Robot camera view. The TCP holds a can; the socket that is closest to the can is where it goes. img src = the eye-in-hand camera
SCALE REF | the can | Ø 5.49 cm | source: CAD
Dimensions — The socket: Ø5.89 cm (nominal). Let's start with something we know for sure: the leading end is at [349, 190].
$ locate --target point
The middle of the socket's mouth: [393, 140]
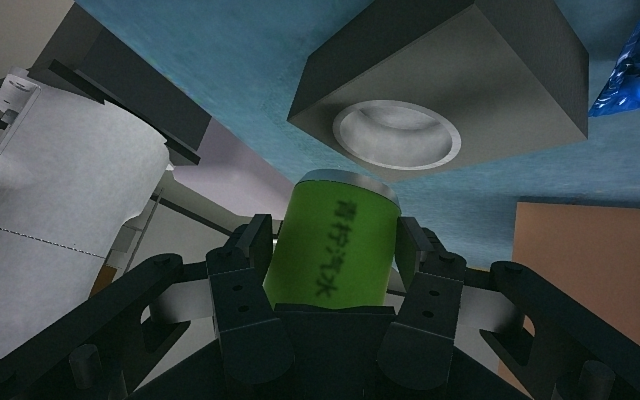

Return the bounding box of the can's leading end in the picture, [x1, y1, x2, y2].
[302, 168, 399, 208]

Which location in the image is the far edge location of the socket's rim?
[385, 164]

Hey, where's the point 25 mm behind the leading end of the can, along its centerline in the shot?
[337, 237]

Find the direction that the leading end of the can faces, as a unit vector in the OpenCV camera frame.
[0.26, -0.92, 0.28]

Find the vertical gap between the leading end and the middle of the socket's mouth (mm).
33.5

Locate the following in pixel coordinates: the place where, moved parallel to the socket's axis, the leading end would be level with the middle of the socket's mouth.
[364, 133]

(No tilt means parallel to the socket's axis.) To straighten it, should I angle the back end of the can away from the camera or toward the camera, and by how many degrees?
Toward the camera, 2 degrees

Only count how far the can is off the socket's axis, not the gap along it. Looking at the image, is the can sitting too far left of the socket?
Yes
